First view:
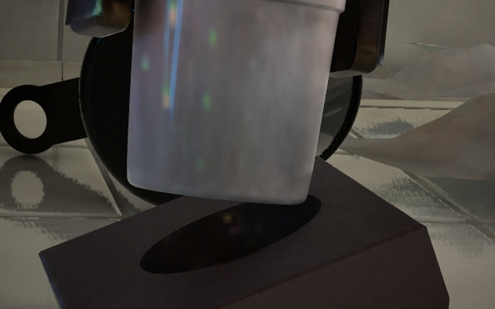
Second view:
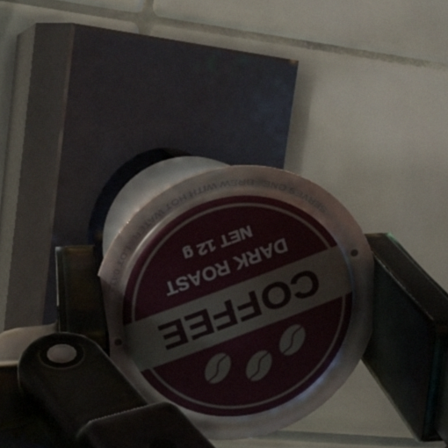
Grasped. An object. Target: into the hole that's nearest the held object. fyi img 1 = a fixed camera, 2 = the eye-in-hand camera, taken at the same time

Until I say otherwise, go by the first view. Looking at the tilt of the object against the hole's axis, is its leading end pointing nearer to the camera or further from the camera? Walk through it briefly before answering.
If it were straight, the object would be seen about 76° from end-on
It's seen about 87° from end-on
Its rear end leans 87 - 76 = 11° further from the camera, so its leading end points nearer to the camera
Answer: nearer
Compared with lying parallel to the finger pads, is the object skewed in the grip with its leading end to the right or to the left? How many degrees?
2° right
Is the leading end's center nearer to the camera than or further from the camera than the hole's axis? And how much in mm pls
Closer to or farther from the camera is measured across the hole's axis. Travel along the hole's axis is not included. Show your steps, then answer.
The first view: leading end at (216, 194), hole at (230, 232)
The second view: leading end at (184, 237), hole at (158, 233)
Let g be the gap along the axis, d the offset away from the first view's camera, and s the offset to the right in the first view
s ≈ -0.1 mm
In the first view it looks 8.4 mm out along the axis: 0.96 g + 0.26 d = 8.4
In the second view it looks -0.9 mm across the axis (down is positive): 0.99 d + 0.11 s = -0.9
Solving: g = 9.0 mm, d = -0.9 mm
Answer: 0.9 mm nearer
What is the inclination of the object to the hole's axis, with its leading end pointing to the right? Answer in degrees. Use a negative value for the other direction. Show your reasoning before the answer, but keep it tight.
Leading end at (216, 194)
30 mm back along its center line: (232, 50)
If it were straight, that would be at (168, 59)
The difference has a component of 64.0 px to the right
At about 4.89 px/mm, that's 64.0 / 4.89 = 13.1 mm
Its rear end leans asin(13.1 / 30) = 26° that way, so its leading end points to the left
Answer: -26
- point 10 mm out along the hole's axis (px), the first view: (214, 188)
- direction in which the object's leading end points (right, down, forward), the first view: [-0.11, 0.99, 0.03]
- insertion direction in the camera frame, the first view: [0.32, 0.92, 0.22]
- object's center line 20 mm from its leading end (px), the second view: (204, 264)
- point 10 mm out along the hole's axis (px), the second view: (186, 242)
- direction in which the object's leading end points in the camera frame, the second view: [-0.10, -0.24, 0.97]
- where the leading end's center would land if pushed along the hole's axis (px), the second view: (160, 229)
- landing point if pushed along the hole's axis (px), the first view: (230, 233)
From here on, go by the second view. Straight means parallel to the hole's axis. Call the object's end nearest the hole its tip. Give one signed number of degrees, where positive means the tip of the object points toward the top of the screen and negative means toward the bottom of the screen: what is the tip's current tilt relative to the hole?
12
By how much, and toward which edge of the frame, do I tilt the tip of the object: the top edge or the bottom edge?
12° toward the bottom edge
